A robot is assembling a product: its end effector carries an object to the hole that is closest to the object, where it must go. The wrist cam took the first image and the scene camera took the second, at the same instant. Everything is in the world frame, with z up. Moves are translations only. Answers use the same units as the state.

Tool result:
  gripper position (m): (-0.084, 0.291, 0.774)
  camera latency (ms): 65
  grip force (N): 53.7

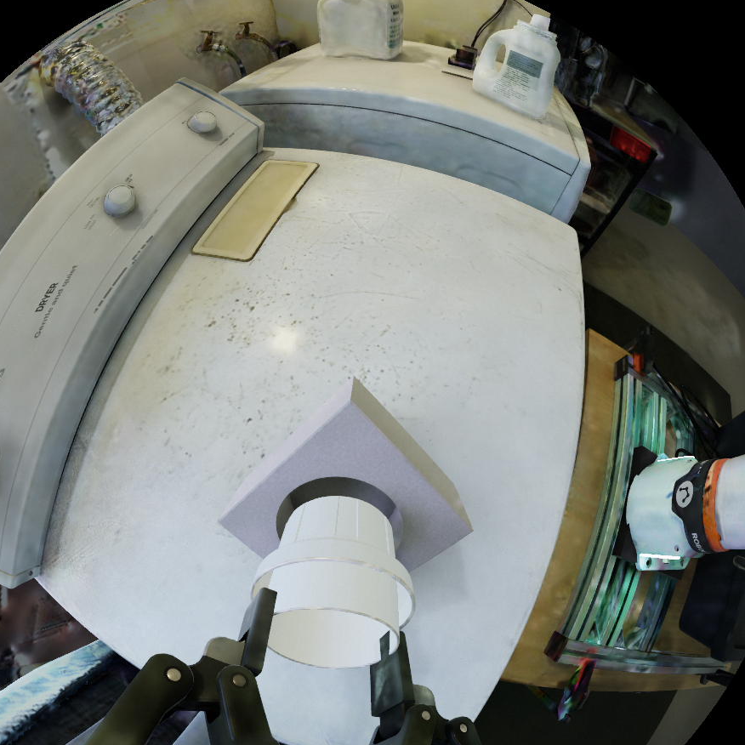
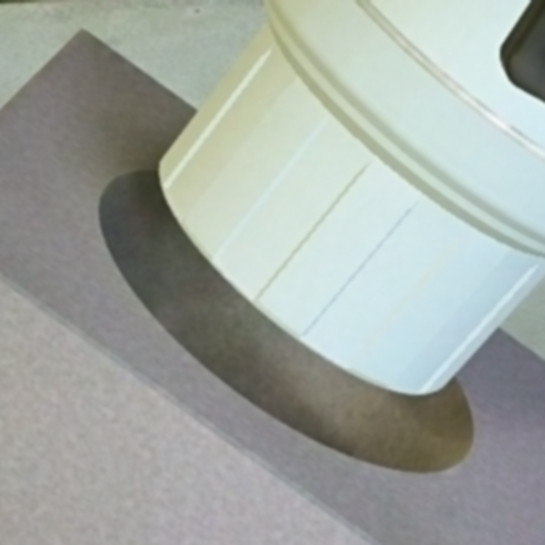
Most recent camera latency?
65 ms
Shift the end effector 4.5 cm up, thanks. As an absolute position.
(-0.084, 0.291, 0.819)
